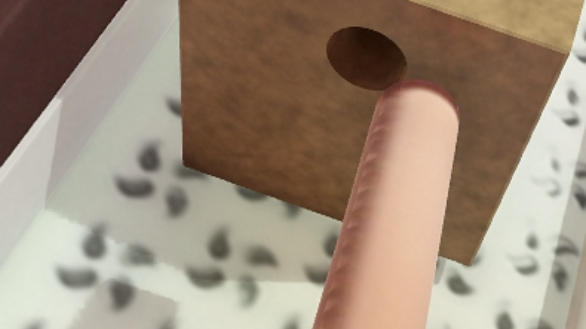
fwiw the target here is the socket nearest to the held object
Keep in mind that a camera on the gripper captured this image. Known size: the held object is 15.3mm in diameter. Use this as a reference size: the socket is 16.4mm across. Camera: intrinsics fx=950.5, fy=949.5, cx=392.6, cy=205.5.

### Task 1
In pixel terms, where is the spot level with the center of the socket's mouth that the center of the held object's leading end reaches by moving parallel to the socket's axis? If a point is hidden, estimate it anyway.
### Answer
(435, 68)

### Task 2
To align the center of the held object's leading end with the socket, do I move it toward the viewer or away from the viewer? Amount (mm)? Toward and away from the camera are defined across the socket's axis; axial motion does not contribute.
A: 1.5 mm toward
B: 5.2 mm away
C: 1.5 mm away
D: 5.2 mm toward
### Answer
B

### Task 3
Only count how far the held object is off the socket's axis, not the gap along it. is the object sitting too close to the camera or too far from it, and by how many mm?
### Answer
too close to the camera, 5.2 mm

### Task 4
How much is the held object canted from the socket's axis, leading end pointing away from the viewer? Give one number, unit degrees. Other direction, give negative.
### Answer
15

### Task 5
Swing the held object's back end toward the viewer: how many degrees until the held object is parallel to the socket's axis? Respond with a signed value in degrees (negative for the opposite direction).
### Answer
-15

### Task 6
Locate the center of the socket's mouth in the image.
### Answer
(366, 59)

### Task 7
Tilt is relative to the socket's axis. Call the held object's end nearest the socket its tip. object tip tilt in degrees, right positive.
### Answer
-4

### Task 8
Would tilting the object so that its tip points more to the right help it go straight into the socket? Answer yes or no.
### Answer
yes

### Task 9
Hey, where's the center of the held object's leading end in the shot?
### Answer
(417, 115)

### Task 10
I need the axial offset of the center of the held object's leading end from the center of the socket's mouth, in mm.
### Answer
12.5

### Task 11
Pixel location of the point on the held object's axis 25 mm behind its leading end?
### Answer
(397, 203)

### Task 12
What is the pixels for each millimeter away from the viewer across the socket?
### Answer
3.6

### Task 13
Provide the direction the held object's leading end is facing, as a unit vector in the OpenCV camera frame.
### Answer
[0.15, -0.64, 0.76]

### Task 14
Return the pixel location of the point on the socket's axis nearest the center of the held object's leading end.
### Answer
(345, 105)

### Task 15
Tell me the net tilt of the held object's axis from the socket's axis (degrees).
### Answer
15
